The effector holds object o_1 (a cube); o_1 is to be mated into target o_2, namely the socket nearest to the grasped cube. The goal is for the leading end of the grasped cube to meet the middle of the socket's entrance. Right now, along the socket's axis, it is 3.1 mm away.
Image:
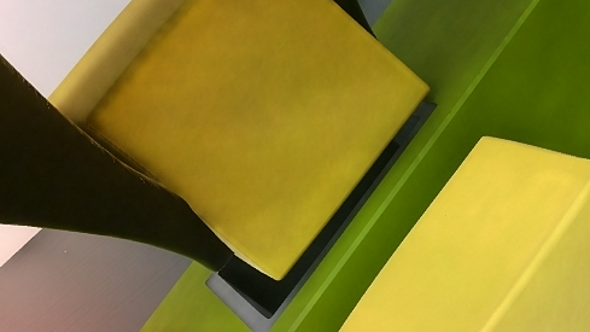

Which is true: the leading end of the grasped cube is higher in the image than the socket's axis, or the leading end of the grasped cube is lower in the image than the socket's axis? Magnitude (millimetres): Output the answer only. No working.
Higher, 4.0 mm
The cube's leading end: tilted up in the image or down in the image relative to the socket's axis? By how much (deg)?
Down, 2°
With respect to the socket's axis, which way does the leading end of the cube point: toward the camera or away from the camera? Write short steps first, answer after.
If it were straight, the cube would be seen about 73° from end-on
It's seen about 69° from end-on
Its rear end leans 73 - 69 = 4° toward the camera, so its leading end points away from the camera
=> Away
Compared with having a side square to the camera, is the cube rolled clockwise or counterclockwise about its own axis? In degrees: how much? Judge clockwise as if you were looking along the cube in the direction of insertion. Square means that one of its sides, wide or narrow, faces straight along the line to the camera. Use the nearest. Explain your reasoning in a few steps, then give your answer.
Across its leading end, its midline runs from (243, 261) to (386, 80)
Square to the camera, that would run from (239, 257) to (392, 82)
So it's rolled about 7° counterclockwise
=> Counterclockwise, 7°
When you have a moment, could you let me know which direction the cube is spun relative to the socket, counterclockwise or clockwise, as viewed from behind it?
Counterclockwise
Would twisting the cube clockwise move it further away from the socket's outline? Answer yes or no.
No
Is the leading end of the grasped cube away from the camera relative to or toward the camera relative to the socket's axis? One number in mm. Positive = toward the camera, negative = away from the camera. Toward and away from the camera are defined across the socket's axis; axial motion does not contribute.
+1.9
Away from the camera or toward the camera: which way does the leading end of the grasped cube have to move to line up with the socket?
Away
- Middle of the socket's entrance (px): (312, 200)
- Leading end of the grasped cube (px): (316, 169)
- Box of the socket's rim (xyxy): [216, 98, 421, 321]
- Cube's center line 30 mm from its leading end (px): (165, 38)
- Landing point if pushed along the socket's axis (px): (332, 181)
